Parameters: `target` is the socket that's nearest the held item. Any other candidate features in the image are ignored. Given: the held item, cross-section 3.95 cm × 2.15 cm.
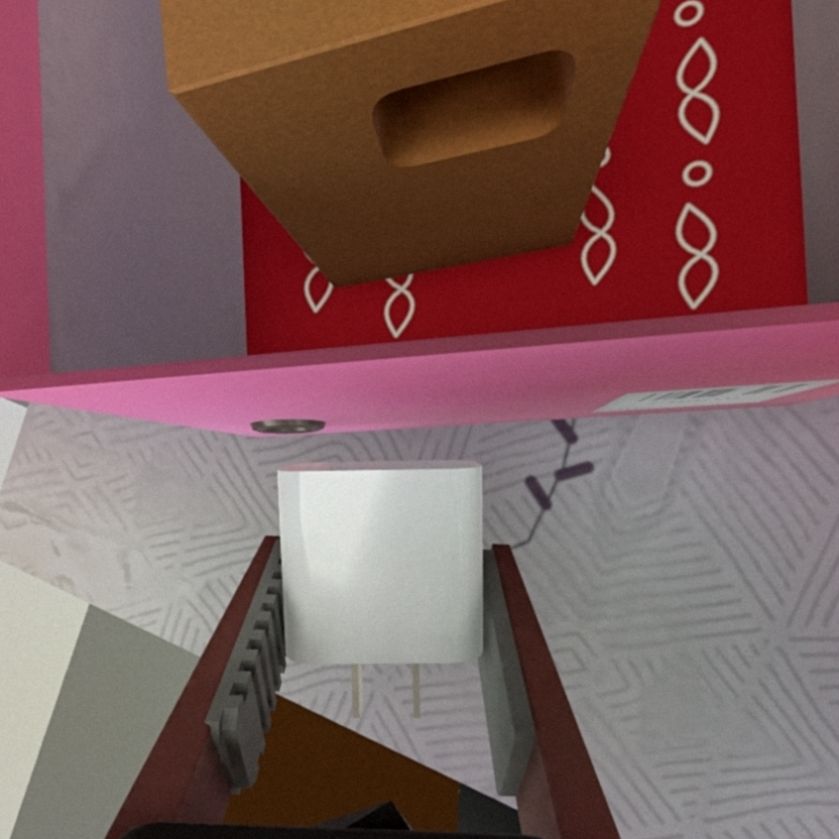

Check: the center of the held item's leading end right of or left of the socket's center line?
Left

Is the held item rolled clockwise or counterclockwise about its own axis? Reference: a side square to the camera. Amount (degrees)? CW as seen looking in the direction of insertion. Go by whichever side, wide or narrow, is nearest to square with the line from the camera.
4° counterclockwise

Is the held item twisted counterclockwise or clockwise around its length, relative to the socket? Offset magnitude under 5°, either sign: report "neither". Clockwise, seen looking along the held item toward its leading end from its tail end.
Clockwise

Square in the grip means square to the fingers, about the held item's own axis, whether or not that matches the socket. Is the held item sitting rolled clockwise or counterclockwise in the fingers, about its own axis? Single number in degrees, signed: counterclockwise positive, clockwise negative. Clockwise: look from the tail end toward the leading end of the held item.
1

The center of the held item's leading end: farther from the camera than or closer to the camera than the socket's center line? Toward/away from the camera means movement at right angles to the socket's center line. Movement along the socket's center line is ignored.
Closer

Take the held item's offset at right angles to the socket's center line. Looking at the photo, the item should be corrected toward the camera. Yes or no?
No

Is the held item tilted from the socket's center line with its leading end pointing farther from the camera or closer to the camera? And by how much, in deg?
6° closer

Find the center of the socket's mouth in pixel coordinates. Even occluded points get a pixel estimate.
(471, 116)

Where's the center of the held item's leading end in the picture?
(381, 465)

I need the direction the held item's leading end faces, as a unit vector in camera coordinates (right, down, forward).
[-0.02, -1.00, -0.09]

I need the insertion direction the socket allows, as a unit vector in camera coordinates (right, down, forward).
[-0.11, -0.99, 0.02]

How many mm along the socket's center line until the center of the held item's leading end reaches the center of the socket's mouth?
71.0 mm

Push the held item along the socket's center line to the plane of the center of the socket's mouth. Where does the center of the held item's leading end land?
(345, 124)
